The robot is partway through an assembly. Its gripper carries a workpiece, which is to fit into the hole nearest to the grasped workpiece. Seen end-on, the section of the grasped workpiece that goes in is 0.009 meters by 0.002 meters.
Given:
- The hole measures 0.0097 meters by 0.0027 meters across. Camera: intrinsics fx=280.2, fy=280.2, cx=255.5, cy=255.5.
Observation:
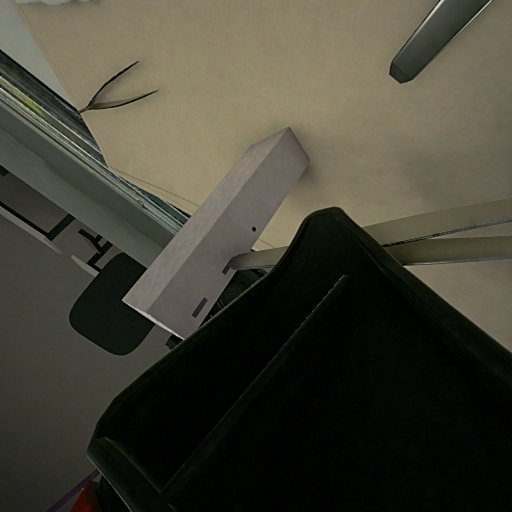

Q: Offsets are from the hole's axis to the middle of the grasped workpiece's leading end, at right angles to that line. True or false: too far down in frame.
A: False

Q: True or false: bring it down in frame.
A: True

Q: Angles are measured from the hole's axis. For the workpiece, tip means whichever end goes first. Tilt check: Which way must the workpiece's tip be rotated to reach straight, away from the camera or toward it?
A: The tip must be rotated 8° away from the camera.

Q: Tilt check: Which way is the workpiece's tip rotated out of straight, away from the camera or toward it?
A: The tip is rotated 8° toward the camera.

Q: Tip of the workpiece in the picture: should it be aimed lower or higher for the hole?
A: higher

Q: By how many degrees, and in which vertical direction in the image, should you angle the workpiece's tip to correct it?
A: 6° up

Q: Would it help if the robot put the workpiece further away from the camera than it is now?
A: Yes

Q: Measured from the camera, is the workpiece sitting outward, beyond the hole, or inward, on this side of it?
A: Inward

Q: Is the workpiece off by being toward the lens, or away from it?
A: Toward the lens, 3.0 mm.
